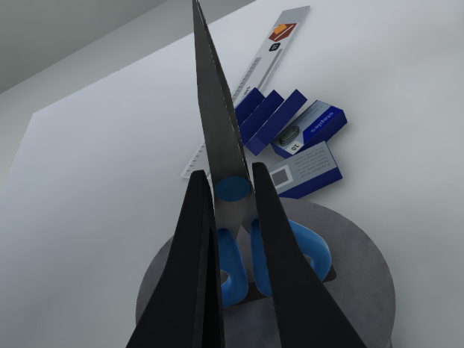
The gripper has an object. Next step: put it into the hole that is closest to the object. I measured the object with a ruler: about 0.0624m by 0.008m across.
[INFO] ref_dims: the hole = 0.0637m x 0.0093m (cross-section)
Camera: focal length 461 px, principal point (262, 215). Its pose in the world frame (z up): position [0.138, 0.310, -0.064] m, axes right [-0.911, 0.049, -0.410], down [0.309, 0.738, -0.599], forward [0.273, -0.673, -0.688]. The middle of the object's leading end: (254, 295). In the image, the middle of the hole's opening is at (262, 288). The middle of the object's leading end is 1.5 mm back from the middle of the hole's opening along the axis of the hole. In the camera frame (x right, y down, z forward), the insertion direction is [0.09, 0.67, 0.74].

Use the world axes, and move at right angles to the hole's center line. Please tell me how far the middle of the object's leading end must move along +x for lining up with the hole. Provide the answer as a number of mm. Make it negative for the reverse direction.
-3
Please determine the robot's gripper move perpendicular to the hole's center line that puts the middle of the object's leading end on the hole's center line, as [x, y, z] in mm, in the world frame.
[-3.3, -3.8, -1.1]
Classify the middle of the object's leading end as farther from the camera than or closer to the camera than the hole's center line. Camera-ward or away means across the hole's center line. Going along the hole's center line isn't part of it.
closer
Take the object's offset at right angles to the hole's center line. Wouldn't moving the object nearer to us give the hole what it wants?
No
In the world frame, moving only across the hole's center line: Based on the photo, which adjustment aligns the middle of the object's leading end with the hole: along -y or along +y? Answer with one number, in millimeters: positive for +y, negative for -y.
-4
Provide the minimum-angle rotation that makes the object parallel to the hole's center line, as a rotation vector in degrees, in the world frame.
[7, 1, 2]
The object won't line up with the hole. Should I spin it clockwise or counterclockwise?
Spin it 5° counterclockwise.
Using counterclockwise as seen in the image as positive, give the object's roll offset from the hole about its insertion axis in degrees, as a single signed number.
-5
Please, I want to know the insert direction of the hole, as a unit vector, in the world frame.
[0.32, 0.00, -0.95]
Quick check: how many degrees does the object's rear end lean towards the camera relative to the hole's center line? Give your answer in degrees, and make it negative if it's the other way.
+7
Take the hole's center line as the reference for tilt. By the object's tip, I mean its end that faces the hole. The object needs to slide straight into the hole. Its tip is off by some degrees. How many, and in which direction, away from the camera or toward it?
7 degrees, away from the camera.
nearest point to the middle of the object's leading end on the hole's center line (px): (262, 286)
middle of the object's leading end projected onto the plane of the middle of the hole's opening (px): (255, 297)
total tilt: 7°
